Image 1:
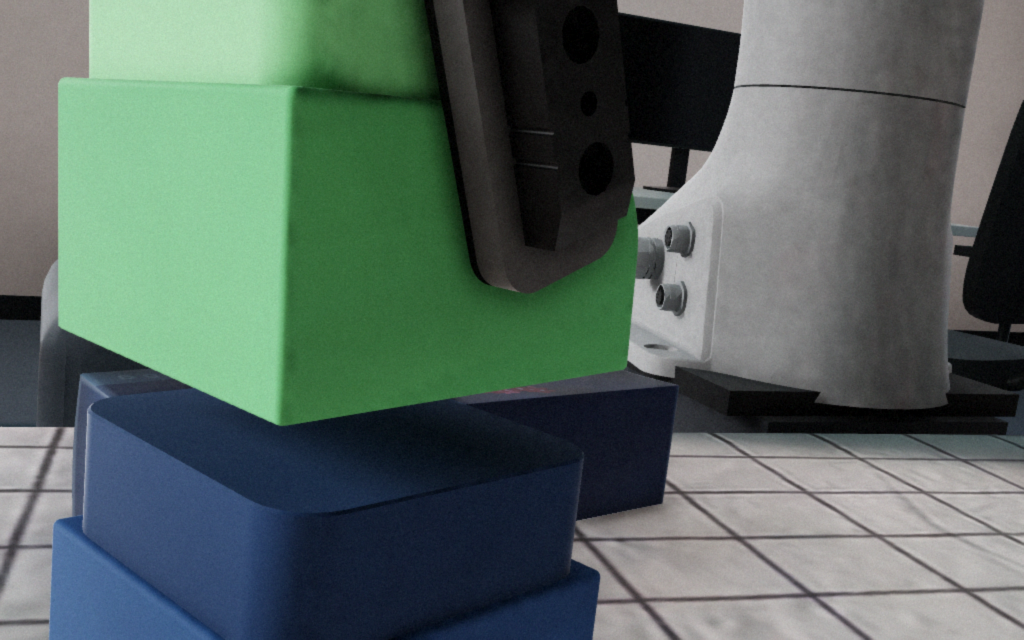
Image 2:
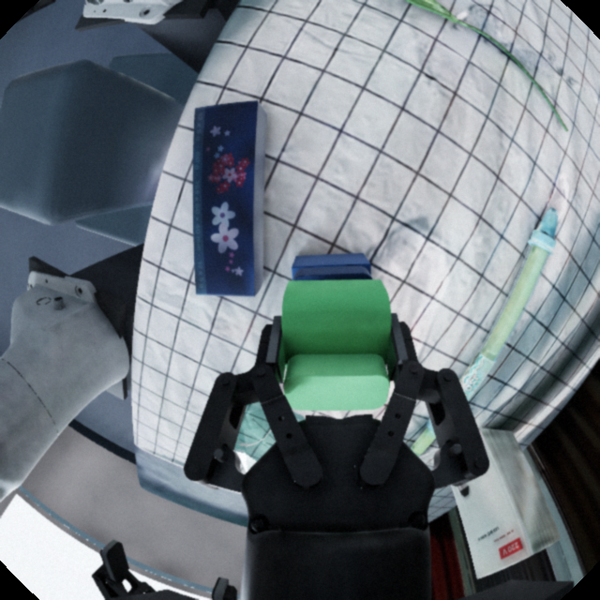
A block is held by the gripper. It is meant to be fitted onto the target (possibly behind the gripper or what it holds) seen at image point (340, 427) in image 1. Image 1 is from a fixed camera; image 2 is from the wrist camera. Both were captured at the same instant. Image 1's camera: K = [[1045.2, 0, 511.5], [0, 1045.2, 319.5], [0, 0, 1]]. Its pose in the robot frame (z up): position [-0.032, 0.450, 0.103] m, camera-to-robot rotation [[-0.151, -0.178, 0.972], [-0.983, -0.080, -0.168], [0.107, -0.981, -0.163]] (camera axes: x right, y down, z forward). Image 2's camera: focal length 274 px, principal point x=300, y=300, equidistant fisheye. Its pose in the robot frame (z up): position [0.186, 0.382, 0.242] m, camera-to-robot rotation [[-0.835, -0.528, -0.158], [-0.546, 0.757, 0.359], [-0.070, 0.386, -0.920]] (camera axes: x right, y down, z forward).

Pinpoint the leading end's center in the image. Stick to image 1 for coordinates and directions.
x=343, y=348
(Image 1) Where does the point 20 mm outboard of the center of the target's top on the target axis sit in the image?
x=350, y=301
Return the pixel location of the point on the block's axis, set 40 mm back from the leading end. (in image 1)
x=356, y=82
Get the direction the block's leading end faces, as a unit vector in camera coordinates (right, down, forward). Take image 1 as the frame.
[-0.07, 0.98, 0.17]
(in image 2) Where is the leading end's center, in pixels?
x=334, y=321
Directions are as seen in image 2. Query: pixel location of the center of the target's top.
x=333, y=312
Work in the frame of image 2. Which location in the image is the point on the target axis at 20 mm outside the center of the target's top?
x=334, y=325
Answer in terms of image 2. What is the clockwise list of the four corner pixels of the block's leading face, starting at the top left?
x=287, y=280, x=381, y=279, x=374, y=356, x=293, y=356
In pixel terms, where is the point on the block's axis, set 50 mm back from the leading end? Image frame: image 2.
x=337, y=365
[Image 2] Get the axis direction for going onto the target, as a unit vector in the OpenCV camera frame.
[0.07, -0.39, 0.92]
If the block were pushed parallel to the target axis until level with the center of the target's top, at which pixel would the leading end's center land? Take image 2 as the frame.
x=334, y=313
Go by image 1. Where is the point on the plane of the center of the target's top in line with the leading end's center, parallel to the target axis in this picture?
x=336, y=428
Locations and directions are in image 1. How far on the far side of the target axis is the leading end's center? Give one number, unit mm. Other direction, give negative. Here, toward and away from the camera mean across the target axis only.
-0.9
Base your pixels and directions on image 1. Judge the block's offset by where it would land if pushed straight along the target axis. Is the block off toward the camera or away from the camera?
toward the camera
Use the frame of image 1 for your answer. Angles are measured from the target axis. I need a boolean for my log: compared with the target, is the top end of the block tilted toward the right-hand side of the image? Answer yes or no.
no
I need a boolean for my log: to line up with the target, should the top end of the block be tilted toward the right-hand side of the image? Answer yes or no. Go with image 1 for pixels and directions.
yes
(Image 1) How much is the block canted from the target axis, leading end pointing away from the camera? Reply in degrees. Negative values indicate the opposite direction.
0
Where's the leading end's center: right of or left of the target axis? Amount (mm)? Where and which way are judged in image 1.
Left, 0.5 mm
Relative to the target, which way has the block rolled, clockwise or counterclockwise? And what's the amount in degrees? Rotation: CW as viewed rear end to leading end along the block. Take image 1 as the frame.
Clockwise, 1 deg
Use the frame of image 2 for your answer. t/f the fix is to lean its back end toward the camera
true
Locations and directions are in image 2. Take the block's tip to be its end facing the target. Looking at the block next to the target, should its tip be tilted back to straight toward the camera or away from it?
Its tip should be tilted back away from the camera.
